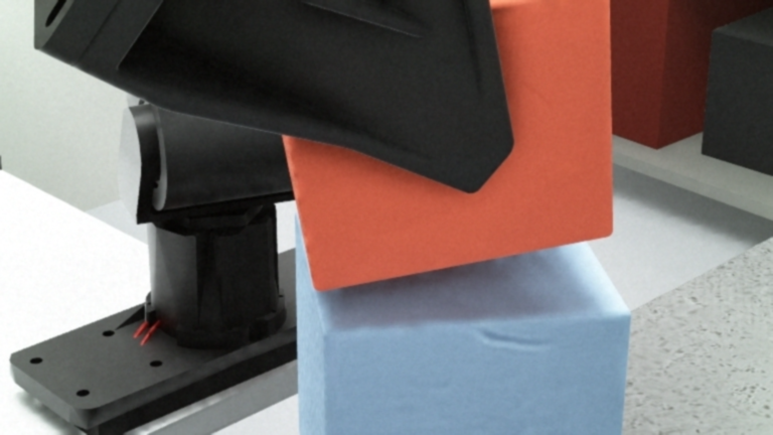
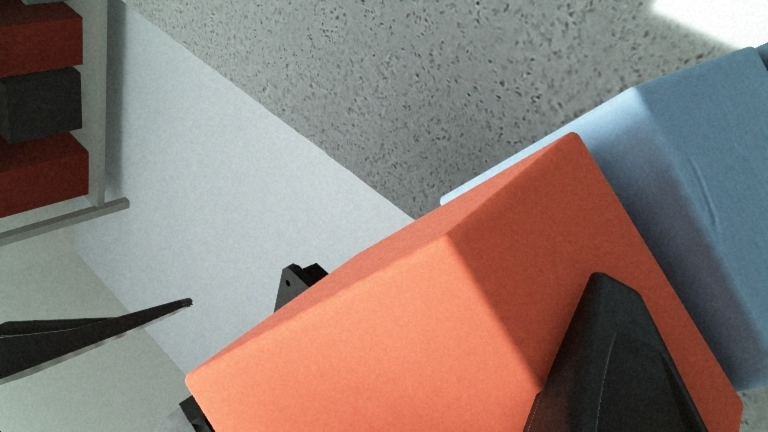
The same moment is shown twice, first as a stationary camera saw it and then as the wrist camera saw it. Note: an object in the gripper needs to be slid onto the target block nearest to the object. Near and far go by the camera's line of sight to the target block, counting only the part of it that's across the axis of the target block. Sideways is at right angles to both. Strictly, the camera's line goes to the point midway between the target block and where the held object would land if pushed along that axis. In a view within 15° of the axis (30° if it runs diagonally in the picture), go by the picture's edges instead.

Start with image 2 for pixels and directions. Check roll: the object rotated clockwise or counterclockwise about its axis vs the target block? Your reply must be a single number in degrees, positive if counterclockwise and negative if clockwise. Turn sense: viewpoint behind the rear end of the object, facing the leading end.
0
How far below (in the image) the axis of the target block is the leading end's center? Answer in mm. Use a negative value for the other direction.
1.5
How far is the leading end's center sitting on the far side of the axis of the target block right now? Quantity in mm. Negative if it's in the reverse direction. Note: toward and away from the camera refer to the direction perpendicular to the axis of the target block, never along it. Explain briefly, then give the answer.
Image 2: leading end at (531, 322), target block at (585, 278)
Image 1: leading end at (436, 178), target block at (452, 255)
Let g be the gap along the axis, d the offset away from image 2's camera, and s the offset downward in image 2
s ≈ 1.5 mm
In image 2 it looks 13.1 mm out along the axis: 0.61 g + 0.79 d - 0.01 s = 13.1
In image 1 it looks 14.8 mm out along the axis: 0.9 g + 0.4 d - 0.16 s = 14.8
Solving: g = 14.2 mm, d = 5.6 mm
=> 5.6
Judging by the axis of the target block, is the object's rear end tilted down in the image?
Yes
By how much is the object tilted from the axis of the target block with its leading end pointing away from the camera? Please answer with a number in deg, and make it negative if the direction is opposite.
12
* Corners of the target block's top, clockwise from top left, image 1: (293, 206), (559, 191), (634, 311), (323, 332)
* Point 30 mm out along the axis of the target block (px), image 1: (455, 110)
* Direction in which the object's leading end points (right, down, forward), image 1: [0.10, 0.78, 0.62]
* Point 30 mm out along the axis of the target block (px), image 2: (493, 336)
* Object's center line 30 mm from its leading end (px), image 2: (469, 404)
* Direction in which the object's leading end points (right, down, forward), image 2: [0.48, -0.32, 0.82]
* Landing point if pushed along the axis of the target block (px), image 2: (571, 296)
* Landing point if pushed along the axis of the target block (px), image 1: (435, 244)
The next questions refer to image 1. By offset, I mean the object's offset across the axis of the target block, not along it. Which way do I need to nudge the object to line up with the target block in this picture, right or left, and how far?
Right, 3.3 mm
